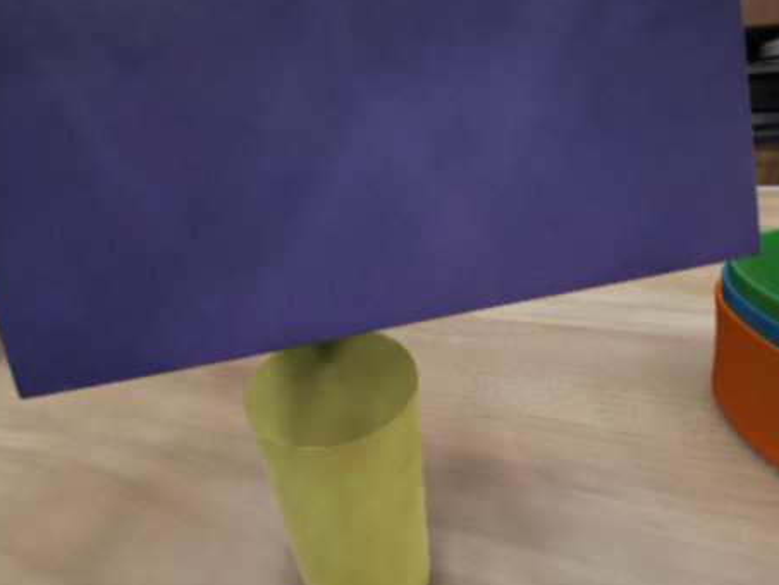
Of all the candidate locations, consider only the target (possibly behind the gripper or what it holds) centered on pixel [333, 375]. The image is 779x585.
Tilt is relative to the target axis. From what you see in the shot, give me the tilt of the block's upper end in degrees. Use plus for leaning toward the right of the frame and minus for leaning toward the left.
-4°
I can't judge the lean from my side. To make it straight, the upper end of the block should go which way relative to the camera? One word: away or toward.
toward
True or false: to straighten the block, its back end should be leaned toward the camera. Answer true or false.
true
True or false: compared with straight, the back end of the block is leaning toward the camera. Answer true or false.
false
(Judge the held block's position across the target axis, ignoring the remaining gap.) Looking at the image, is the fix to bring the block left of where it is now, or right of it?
The fix is to bring it left.
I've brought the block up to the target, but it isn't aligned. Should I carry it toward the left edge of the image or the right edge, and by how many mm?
The left edge, 14.7 mm
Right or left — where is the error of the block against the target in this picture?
Right
